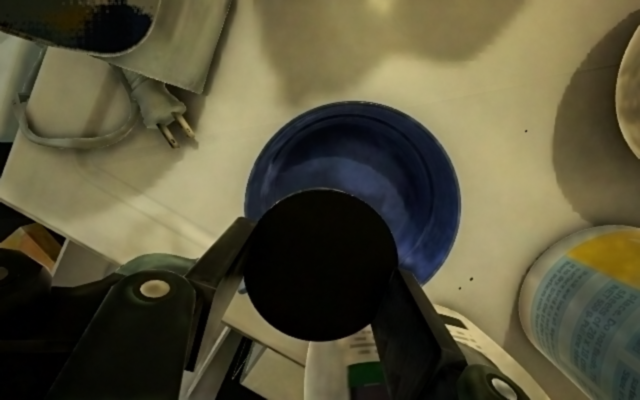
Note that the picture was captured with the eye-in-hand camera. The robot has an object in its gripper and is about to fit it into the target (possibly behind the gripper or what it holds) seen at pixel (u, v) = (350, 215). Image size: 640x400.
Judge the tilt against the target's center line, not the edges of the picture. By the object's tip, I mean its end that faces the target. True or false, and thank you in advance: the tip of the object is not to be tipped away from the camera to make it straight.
True
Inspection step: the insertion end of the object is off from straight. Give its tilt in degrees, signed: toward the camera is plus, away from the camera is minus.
-6.2°
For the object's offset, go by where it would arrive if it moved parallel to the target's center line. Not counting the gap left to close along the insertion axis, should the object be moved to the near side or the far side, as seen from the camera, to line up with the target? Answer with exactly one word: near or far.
near
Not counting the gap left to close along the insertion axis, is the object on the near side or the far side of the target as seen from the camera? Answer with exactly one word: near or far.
far
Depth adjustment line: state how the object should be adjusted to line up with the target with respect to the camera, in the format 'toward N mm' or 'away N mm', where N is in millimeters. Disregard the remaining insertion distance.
toward 3.7 mm
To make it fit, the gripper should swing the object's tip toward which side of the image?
Right
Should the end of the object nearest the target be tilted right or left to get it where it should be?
right
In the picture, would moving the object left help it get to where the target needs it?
No
